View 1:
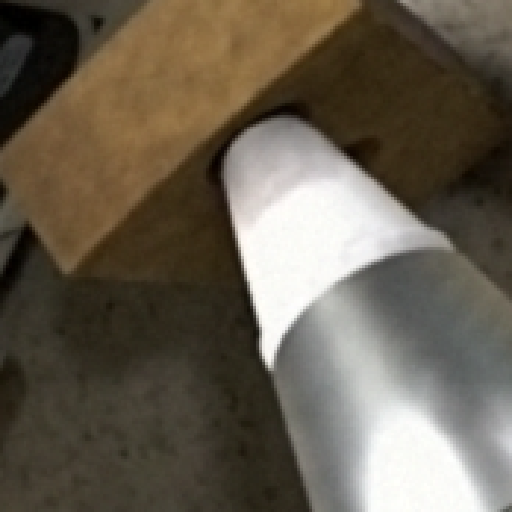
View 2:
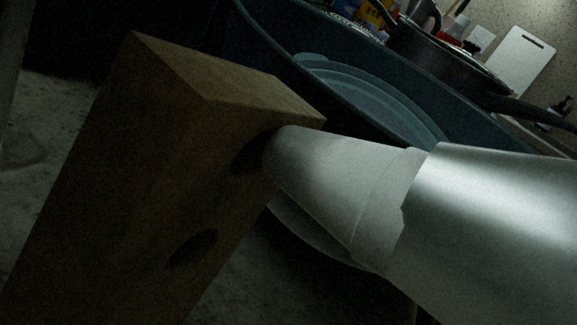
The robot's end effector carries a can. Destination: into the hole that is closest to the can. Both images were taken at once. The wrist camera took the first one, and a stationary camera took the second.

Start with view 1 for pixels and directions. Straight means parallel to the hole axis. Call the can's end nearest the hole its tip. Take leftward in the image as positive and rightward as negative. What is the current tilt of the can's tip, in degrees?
-4°

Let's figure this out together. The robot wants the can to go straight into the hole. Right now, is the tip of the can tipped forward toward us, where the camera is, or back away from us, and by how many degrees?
Back away from us, 16 degrees.

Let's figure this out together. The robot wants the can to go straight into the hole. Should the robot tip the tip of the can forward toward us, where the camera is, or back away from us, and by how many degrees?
Forward toward us, 16 degrees.

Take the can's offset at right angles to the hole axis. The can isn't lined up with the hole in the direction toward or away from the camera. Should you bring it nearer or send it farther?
Farther
